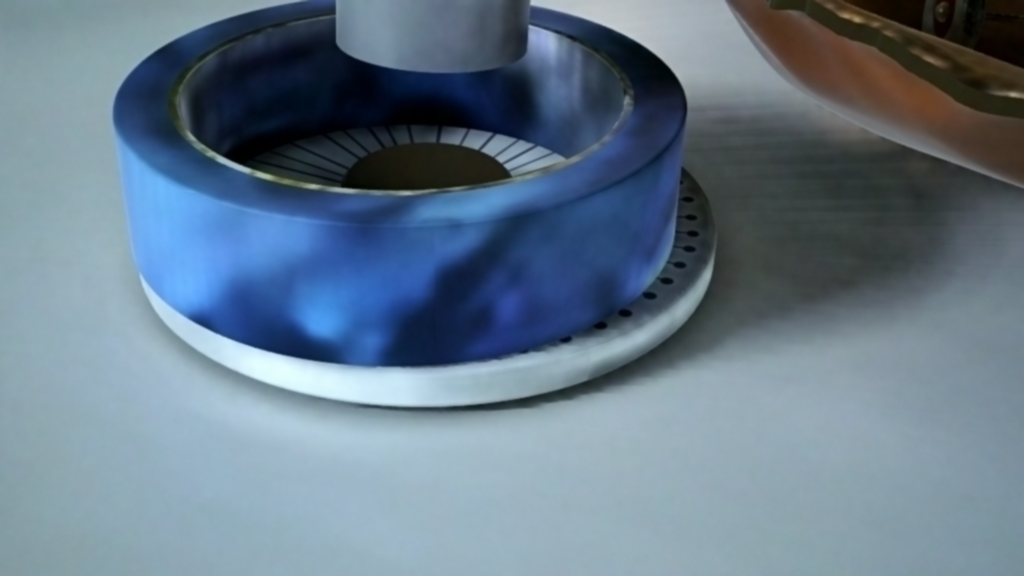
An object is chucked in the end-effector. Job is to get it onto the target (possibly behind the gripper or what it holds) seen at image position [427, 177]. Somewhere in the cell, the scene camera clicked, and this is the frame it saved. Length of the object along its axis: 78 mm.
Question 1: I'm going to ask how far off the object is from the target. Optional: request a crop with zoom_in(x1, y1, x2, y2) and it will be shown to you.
zoom_in(300, 0, 630, 330)
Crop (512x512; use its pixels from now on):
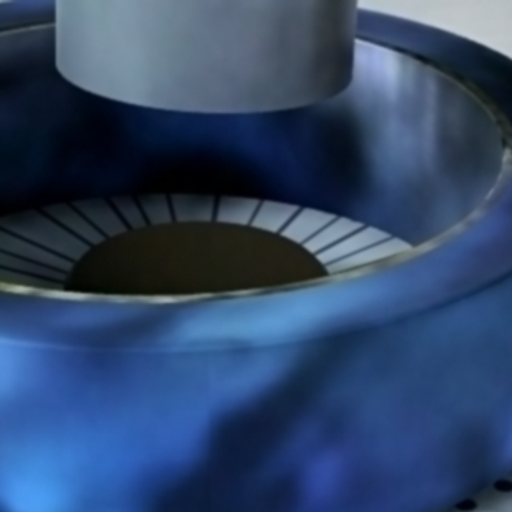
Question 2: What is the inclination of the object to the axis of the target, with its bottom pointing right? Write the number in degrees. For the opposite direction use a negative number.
-3
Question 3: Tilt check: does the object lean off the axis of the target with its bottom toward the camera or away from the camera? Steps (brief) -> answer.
If it were straight, the object would be seen about 69° from end-on
It's seen about 73° from end-on
Its tail end leans 73 - 69 = 4° away from the camera, so its bottom points toward the camera
So: toward
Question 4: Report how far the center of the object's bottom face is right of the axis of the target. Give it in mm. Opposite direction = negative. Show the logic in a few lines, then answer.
Bottom at [204, 66], target at [198, 275]
Gap along the axis ≈ 22.7 mm
Pushed straight on, it lands at [206, 258]
Its miss has a component of 8.6 px right
Scale that way ≈ 9.0 px/mm
Offset = 8.6 / 9.0 = 1.0 mm
So: 1.0
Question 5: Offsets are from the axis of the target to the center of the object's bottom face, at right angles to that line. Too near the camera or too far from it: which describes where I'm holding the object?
Too far from it.
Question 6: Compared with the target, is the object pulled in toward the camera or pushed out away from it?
Pushed out
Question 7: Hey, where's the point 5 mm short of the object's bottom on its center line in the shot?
[206, 20]
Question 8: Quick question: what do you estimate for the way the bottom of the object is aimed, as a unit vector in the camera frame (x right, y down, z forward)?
[-0.06, 0.89, 0.45]
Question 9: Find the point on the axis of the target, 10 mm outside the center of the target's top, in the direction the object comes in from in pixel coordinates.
[197, 192]
